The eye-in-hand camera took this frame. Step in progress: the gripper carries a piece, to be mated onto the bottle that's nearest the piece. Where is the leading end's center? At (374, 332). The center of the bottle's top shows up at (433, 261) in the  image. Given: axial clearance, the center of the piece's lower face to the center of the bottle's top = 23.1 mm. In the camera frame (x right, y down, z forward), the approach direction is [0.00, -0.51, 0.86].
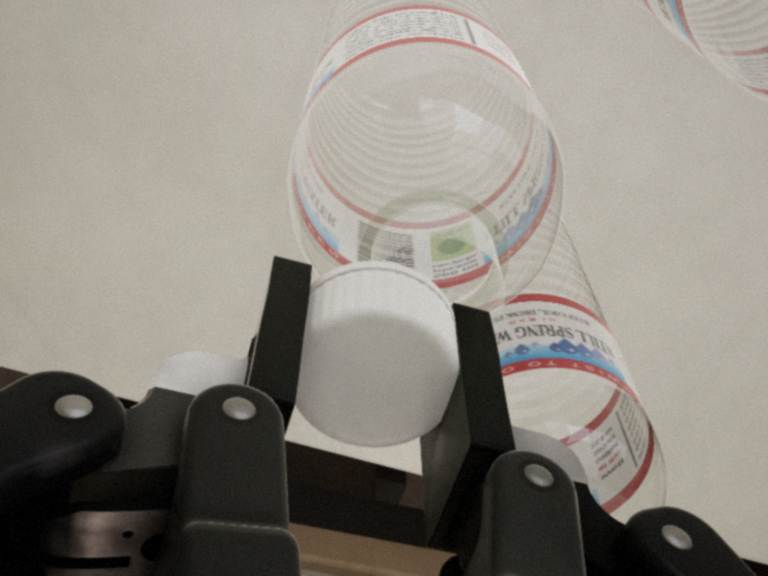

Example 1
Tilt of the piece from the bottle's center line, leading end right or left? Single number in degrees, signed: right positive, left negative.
0.0

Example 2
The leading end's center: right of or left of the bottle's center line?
Left

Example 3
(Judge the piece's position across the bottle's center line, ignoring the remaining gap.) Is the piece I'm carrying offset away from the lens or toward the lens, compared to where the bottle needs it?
It's offset away from the lens.

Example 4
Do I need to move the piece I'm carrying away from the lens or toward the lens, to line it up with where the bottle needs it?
I need to move it toward the lens.

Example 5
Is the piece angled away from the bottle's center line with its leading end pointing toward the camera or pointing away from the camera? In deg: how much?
Toward, 0.3°

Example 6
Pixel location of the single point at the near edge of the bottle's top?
(432, 191)

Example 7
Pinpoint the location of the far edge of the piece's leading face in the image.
(378, 396)

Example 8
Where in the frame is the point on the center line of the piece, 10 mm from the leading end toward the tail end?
(373, 366)

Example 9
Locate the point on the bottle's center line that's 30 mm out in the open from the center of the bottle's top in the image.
(442, 347)

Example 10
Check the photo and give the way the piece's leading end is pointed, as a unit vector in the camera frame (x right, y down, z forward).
[0.00, -0.51, 0.86]

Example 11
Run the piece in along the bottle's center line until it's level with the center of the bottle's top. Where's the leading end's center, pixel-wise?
(375, 267)
